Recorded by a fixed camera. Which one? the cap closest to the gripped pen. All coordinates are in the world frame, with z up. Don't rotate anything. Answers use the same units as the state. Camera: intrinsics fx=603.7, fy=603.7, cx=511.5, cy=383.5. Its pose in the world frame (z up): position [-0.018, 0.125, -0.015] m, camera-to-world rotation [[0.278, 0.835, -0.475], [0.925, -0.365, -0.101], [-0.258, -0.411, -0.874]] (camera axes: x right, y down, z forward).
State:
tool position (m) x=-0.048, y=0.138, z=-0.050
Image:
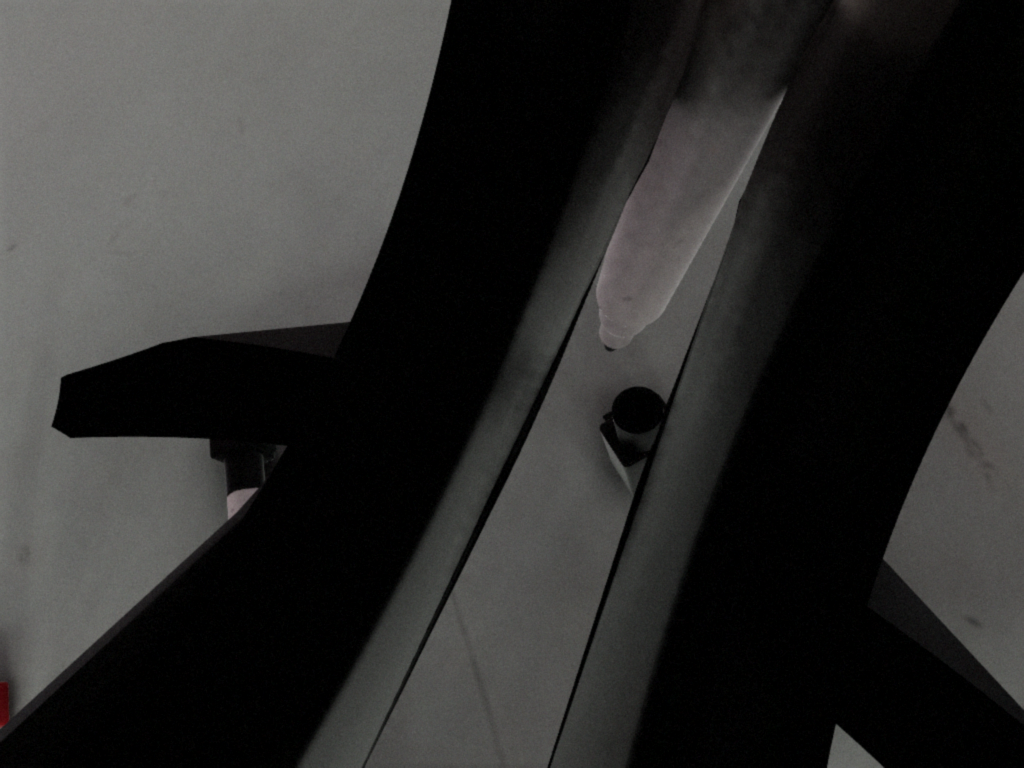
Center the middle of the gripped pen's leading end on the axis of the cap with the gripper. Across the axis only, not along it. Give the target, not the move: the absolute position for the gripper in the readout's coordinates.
x=-0.044, y=0.139, z=-0.050

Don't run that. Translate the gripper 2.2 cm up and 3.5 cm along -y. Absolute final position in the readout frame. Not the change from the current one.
x=-0.048, y=0.103, z=-0.028
